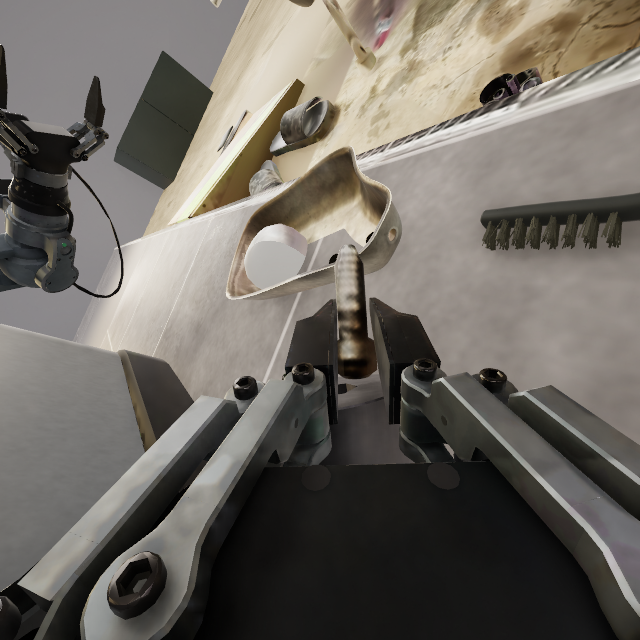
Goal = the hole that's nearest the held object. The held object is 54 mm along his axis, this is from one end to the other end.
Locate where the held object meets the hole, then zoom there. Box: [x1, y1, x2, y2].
[230, 210, 460, 440]
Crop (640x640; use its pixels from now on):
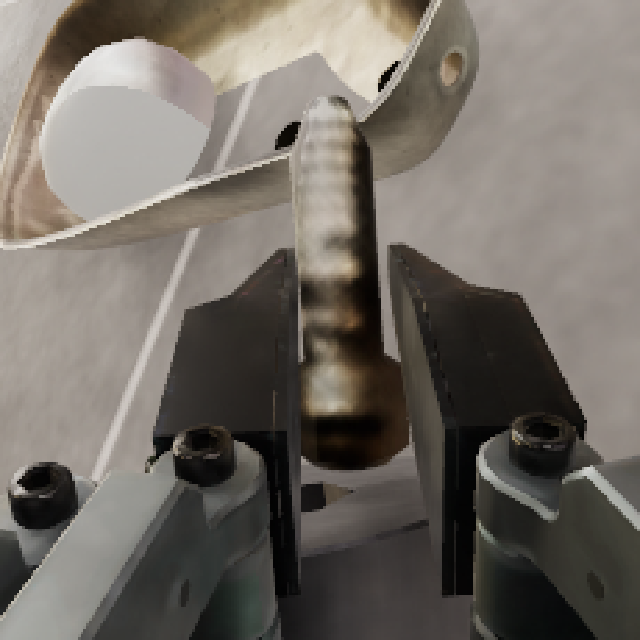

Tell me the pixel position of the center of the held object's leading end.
[350, 463]

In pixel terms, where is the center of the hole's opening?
[284, 500]

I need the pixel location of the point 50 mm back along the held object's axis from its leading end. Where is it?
[329, 129]

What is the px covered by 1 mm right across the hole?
6.5

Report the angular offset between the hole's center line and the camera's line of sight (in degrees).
78°

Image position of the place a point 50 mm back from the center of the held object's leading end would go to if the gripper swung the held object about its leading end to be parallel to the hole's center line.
[298, 137]

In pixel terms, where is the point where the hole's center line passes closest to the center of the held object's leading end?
[280, 472]

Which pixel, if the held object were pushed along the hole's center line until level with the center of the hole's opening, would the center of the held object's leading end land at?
[355, 491]

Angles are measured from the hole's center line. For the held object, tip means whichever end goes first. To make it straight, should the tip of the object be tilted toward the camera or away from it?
The tip should be tilted 5° toward the camera.

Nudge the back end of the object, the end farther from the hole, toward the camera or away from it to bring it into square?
Away from it

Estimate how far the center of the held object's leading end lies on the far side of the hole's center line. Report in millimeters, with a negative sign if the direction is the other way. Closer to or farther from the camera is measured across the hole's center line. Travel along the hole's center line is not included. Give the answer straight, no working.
-1

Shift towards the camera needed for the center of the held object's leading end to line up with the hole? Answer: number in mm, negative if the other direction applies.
-1
